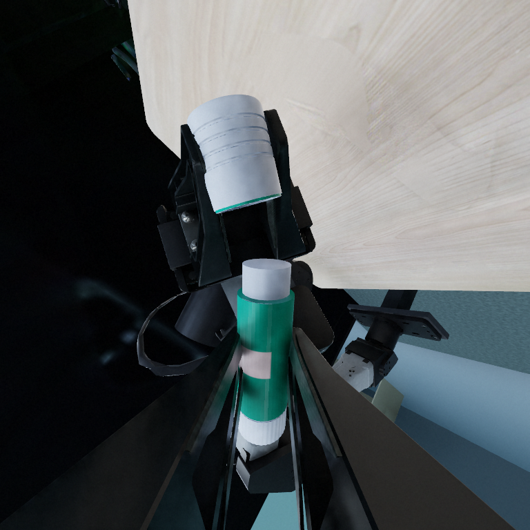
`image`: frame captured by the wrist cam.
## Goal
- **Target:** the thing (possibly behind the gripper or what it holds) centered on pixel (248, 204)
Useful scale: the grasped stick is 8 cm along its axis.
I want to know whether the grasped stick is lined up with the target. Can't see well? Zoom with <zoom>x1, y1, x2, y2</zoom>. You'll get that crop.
<zoom>90, 50, 400, 360</zoom>
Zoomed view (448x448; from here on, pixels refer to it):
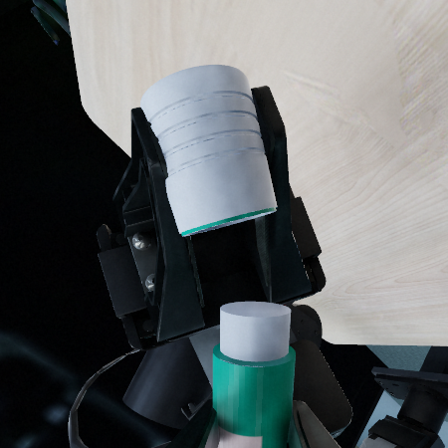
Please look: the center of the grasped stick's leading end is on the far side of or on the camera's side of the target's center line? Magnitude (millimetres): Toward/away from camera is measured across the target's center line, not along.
Can't tell exactly from this view: probably between 13.0 mm to the camera's side and 17.0 mm to the far side. A closer look or another angle would help.
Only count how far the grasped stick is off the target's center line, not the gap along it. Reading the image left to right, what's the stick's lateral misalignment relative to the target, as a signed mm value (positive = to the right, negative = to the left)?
+0.9 mm
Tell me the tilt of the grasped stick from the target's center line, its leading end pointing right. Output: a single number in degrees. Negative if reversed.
17
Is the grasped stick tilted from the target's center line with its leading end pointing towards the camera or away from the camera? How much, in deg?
1° away
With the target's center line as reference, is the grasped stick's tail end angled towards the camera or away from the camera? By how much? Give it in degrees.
1° towards
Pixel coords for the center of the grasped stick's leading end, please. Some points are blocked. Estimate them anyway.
(255, 308)
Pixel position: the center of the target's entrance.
(229, 223)
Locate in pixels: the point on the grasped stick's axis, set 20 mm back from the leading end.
(253, 374)
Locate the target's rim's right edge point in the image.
(271, 212)
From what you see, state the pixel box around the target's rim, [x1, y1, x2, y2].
[187, 212, 271, 235]
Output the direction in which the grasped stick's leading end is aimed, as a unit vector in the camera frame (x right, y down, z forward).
[0.03, -0.97, -0.23]
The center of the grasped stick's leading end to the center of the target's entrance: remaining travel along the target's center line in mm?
23.9 mm
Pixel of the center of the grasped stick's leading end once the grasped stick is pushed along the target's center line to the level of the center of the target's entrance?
(232, 223)
